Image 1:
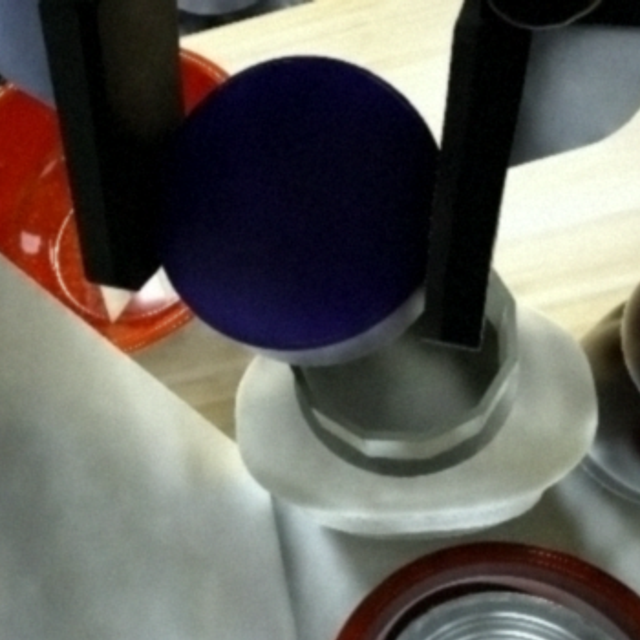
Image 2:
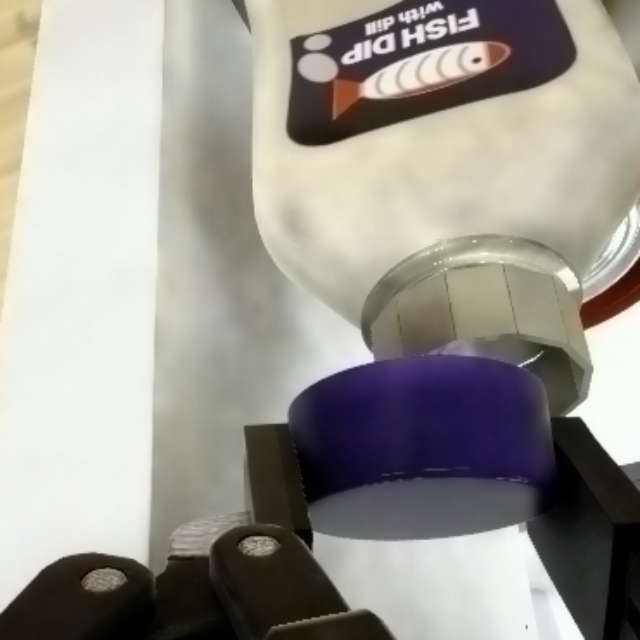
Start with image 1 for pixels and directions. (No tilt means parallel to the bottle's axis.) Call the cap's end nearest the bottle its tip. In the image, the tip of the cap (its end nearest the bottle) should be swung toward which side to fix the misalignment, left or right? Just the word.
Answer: left
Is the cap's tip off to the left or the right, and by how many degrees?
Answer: The right, 5°
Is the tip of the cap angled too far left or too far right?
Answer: Too far right
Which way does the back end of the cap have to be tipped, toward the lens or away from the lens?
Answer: Away from the lens
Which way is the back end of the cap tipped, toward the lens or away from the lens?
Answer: Toward the lens
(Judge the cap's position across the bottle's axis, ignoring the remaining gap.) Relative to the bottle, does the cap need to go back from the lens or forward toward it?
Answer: Forward toward the lens, 15.6 mm.
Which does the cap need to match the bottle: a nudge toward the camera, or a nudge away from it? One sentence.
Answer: It needs a nudge toward the camera.
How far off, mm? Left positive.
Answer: 9.2 mm
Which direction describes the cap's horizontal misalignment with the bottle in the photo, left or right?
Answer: Left
